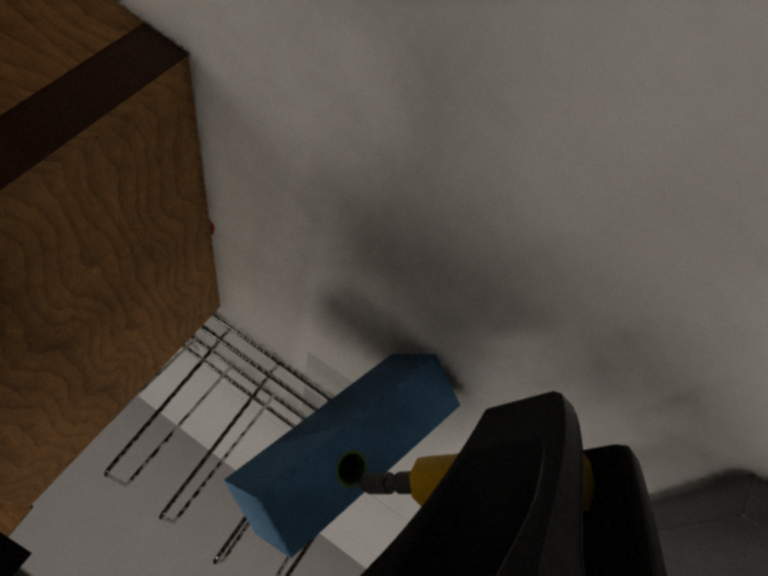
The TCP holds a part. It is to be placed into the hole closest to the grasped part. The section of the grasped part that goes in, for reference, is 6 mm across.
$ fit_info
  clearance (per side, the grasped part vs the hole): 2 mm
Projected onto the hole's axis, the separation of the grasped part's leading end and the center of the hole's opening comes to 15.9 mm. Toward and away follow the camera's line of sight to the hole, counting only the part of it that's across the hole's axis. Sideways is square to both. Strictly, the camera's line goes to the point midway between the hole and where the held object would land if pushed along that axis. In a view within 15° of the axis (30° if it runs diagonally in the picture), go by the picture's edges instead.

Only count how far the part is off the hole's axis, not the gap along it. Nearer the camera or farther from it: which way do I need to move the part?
Farther from it.

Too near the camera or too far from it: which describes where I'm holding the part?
Too near the camera.

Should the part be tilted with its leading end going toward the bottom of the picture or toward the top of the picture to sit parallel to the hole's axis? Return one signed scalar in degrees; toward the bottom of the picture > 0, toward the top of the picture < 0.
-12

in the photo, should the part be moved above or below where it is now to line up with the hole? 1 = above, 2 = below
1

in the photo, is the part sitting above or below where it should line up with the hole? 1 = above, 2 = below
2

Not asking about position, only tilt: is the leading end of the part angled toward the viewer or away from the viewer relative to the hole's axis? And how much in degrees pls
Toward, 1 degree
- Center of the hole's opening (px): [351, 468]
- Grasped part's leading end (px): [360, 483]
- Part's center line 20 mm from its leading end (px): [404, 482]
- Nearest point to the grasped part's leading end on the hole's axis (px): [378, 477]
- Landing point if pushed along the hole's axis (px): [334, 474]
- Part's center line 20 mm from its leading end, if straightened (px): [399, 497]
